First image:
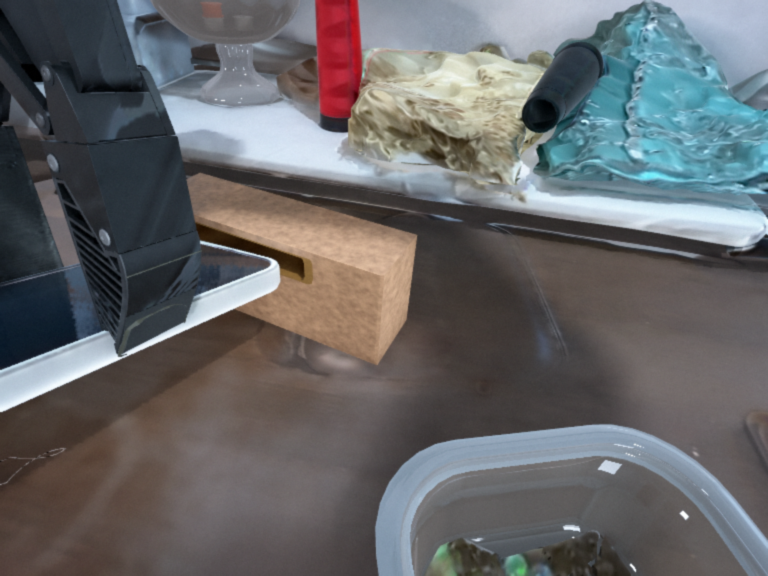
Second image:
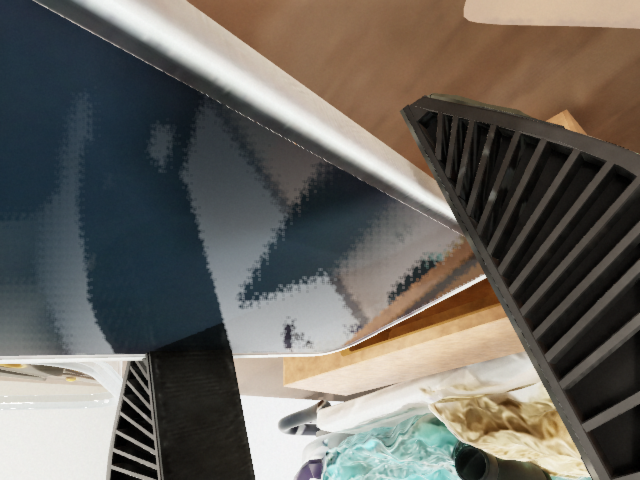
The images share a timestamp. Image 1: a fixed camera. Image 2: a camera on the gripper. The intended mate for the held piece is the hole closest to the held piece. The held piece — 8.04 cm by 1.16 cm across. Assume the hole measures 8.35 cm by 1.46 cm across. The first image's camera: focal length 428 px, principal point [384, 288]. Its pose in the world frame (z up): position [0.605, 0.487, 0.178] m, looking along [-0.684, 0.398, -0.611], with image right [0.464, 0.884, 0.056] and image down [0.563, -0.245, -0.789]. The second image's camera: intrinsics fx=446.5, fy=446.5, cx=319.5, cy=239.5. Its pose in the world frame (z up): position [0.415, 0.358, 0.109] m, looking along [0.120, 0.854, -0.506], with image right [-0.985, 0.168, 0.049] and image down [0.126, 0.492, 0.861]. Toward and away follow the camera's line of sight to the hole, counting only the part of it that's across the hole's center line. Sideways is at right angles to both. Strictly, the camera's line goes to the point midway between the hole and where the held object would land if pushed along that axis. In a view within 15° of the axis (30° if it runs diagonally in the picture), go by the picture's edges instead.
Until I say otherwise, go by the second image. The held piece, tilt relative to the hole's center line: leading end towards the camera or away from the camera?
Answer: Away

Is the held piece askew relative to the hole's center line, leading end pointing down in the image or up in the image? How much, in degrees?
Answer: 5 degrees up

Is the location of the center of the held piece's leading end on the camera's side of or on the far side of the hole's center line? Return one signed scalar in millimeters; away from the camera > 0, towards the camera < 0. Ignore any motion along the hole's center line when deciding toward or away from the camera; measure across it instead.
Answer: 3

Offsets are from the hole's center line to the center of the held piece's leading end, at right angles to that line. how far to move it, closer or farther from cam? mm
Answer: closer, 3 mm

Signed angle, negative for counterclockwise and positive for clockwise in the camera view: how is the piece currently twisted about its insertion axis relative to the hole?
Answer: -9°

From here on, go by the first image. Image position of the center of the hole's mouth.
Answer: [238, 248]

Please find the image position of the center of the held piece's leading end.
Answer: [235, 257]

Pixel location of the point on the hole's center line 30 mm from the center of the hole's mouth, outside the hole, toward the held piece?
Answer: [197, 277]

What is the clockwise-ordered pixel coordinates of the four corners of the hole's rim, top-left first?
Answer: [176, 216], [303, 258], [305, 282], [182, 239]

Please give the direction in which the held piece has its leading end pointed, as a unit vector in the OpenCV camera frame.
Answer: [0.52, -0.32, 0.79]

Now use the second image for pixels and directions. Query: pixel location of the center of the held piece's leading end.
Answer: [412, 299]

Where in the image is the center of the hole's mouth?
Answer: [430, 305]

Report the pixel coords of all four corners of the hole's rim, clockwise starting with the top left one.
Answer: [346, 318], [537, 242], [551, 285], [348, 352]

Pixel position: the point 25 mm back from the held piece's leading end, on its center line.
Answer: [377, 293]

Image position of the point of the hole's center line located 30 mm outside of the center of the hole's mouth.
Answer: [375, 284]

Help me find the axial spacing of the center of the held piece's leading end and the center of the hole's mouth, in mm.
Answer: 6

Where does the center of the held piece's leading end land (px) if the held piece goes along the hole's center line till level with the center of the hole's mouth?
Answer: [422, 303]

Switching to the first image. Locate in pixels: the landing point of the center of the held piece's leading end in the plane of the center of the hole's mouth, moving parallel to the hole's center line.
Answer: [243, 252]

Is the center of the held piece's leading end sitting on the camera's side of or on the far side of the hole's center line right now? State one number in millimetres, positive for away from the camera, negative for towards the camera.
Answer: -1

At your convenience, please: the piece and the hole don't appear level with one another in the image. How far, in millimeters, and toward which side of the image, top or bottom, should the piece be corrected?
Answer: Toward the top, 3 mm

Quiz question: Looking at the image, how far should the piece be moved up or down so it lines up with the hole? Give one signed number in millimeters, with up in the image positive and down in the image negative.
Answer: +3 mm
